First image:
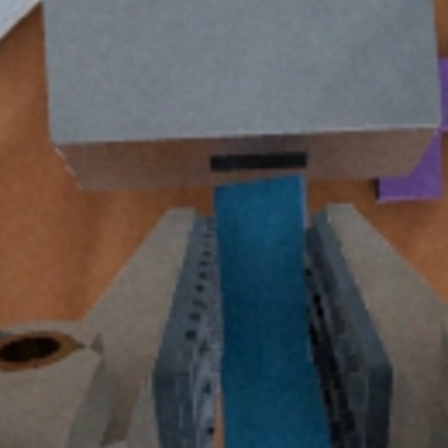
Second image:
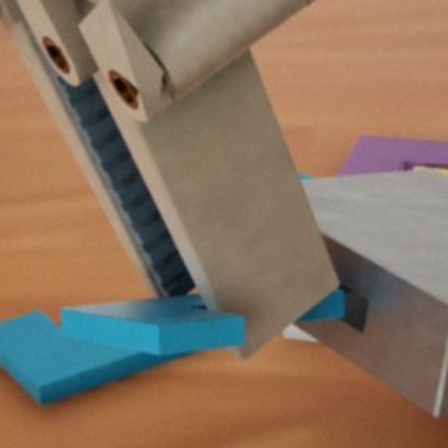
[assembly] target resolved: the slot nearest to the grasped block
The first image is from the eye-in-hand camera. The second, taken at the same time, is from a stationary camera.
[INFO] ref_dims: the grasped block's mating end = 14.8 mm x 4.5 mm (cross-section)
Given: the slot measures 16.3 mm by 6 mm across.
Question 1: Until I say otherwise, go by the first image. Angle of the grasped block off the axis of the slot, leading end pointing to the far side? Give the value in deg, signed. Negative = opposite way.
0
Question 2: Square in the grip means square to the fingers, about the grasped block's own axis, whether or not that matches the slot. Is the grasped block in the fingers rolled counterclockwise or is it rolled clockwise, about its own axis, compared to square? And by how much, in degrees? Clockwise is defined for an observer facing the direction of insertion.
Counterclockwise, 16°
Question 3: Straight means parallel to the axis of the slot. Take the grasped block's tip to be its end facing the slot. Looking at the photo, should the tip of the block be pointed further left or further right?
It should be pointed further left.
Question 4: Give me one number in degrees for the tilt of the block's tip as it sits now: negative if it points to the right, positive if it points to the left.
-2°
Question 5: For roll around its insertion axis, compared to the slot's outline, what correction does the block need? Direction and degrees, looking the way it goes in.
Clockwise 17°
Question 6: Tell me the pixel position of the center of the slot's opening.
(259, 162)
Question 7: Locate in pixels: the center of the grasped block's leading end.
(259, 184)
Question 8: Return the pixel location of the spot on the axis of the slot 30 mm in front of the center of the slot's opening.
(271, 341)
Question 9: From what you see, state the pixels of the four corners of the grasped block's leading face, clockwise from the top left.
(212, 185), (300, 173), (306, 183), (221, 195)
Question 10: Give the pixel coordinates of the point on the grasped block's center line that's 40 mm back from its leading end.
(269, 426)
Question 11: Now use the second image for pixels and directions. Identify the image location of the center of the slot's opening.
(336, 299)
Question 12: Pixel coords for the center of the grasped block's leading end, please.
(317, 299)
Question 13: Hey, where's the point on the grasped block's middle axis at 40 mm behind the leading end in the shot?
(110, 323)
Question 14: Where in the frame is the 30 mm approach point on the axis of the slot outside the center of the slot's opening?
(188, 318)
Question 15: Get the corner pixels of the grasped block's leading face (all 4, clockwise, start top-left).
(291, 283), (343, 289), (344, 317), (292, 309)
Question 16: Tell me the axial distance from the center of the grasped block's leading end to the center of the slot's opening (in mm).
3.9 mm
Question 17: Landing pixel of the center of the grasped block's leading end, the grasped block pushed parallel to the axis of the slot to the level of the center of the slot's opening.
(335, 297)
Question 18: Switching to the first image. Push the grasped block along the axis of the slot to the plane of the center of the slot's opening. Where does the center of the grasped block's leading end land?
(258, 161)
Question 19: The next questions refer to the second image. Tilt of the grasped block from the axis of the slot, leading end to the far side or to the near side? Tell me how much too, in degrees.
Near side, 1°
